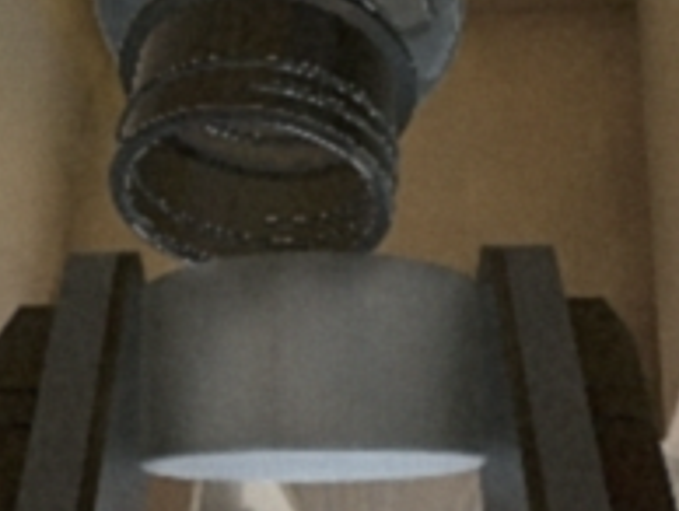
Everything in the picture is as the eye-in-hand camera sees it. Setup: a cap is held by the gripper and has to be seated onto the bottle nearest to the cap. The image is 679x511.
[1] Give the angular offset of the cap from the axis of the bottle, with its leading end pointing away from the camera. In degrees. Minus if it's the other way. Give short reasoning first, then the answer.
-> If it were straight, the cap would be seen about 60° from end-on
It's seen about 76° from end-on
Its tail end leans 76 - 60 = 16° away from the camera, so its leading end points towards the camera
Answer: -16

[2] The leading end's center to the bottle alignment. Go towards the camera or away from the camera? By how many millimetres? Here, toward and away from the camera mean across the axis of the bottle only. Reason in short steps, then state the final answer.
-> Leading end at (310, 298), bottle at (250, 210)
Gap along the axis ≈ 10.9 mm
Pushed straight on, it lands at (319, 215)
Its miss has a component of 3.8 px towards the camera
Scale that way ≈ 5.04 px/mm
Offset = 3.8 / 5.04 = 0.8 mm
Answer: away, 0.8 mm

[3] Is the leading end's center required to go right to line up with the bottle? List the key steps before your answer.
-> Leading end at (310, 298), bottle at (250, 210)
Gap along the axis ≈ 10.9 mm
Pushed straight on, it lands at (319, 215)
Its miss has a component of 69.1 px right
Scale that way ≈ 8.82 px/mm
Offset = 69.1 / 8.82 = 7.8 mm
Answer: no

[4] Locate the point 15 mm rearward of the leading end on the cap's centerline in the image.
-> (312, 435)

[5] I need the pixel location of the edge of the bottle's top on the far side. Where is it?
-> (244, 284)

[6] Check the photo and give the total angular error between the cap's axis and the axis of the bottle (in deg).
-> 18 deg
